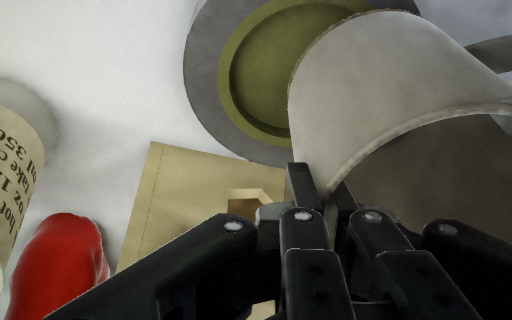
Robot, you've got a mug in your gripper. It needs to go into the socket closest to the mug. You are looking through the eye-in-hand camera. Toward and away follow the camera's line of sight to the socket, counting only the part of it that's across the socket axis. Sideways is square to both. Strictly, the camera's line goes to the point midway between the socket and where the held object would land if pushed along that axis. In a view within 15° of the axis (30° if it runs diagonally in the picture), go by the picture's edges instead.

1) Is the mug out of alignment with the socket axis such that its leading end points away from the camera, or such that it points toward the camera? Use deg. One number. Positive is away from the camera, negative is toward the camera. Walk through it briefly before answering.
If it were straight, the mug would be seen about 34° from end-on
It's seen about 30° from end-on
Its rear end leans 34 - 30 = 4° toward the camera, so its leading end points away from the camera
=> +4

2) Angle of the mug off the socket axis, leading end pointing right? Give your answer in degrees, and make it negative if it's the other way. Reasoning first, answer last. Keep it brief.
Leading end at (367, 89)
50 mm back along its center line: (395, 141)
If it were straight, that would be at (391, 150)
The difference has a component of 6.0 px right
At about 2.48 px/mm, that's 6.0 / 2.48 = 2.4 mm
Its rear end leans asin(2.4 / 50) = 3° that way, so its leading end points left
=> -3
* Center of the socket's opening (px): (304, 76)
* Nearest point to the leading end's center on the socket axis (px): (310, 102)
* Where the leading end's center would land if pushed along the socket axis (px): (357, 63)
